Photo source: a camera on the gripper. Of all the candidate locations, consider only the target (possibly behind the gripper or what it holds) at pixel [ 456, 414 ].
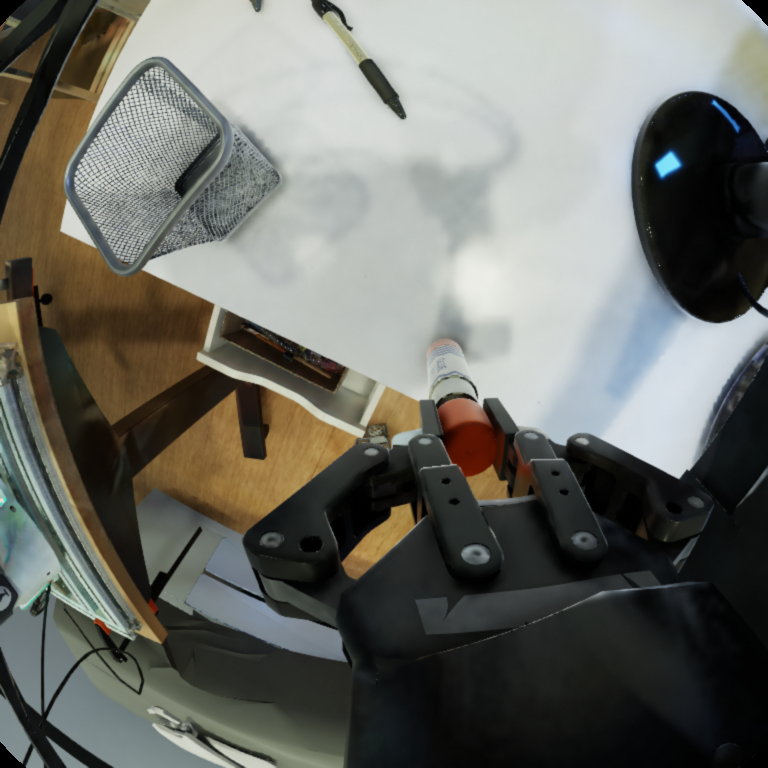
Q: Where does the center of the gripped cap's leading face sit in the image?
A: (459, 424)
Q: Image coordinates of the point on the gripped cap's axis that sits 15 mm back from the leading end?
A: (464, 440)
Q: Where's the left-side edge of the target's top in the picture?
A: (433, 419)
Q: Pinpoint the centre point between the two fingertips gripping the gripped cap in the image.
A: (458, 419)
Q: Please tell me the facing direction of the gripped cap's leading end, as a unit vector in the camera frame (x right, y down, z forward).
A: [0.02, -0.34, 0.94]
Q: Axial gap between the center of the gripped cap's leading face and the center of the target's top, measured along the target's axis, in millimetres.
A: 8.2 mm
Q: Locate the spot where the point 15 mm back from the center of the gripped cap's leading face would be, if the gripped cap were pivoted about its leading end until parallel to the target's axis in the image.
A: (462, 441)
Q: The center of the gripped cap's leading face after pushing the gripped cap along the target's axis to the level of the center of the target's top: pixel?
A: (457, 417)
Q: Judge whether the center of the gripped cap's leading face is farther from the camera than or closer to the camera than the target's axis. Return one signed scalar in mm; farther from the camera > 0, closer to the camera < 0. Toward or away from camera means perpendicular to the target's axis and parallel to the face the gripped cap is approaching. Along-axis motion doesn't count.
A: 1.5
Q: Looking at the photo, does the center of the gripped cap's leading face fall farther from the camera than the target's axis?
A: Yes
